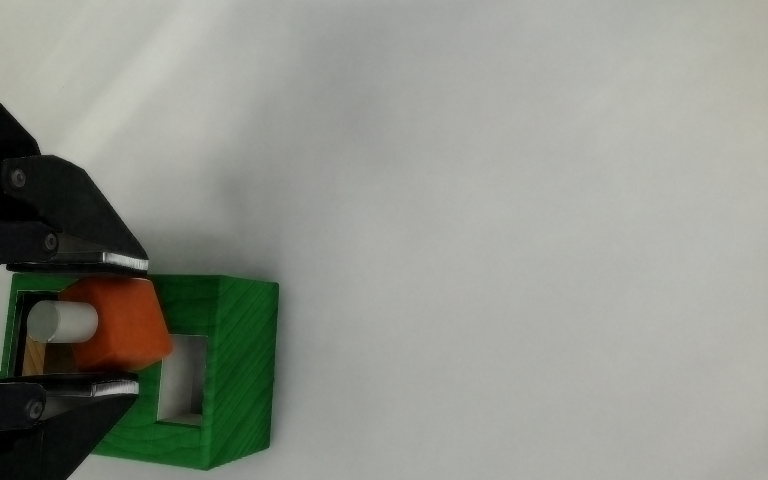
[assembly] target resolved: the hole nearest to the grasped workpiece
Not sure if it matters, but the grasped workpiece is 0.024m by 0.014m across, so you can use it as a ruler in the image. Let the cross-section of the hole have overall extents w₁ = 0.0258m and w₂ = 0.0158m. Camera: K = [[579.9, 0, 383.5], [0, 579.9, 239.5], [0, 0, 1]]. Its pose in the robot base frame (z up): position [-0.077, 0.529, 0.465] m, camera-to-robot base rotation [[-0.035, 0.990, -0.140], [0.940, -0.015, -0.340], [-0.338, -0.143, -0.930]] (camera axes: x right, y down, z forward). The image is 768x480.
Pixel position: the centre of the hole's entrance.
x=180, y=378
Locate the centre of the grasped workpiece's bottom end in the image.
x=147, y=323
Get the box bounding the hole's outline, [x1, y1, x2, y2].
[154, 332, 207, 427]
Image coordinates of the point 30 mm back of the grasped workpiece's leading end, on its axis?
x=63, y=321
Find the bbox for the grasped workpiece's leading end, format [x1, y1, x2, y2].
[119, 278, 177, 369]
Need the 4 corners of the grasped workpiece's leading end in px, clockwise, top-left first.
x=119, y=297, x=153, y=278, x=177, y=351, x=141, y=369
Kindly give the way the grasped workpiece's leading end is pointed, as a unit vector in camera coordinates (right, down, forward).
[0.30, 0.15, 0.94]
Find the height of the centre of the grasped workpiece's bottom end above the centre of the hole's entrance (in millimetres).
9 mm
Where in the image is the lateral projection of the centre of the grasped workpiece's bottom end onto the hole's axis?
x=158, y=381
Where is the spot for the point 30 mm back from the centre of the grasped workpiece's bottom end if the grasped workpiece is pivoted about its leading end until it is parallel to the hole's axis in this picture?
x=59, y=322
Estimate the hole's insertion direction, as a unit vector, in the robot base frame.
[0.00, 0.00, -1.00]
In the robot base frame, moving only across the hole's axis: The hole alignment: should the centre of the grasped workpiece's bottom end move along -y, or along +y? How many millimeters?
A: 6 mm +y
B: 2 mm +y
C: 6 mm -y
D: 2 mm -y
A
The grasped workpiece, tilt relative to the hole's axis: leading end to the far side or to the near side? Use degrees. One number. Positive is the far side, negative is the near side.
3
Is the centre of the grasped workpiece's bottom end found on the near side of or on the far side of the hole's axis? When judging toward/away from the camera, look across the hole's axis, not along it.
far side
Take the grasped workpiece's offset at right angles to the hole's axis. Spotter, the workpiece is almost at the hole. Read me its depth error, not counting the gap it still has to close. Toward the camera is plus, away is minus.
-4 mm
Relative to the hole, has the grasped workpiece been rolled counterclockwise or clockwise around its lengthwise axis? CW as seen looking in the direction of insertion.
counterclockwise
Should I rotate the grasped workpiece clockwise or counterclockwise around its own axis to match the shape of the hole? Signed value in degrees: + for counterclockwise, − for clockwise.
-27
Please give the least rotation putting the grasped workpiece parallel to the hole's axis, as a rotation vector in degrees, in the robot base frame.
[3, 0, 0]
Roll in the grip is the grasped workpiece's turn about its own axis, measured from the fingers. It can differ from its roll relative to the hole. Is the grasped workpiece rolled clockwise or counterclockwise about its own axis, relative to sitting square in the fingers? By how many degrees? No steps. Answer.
counterclockwise, 25°
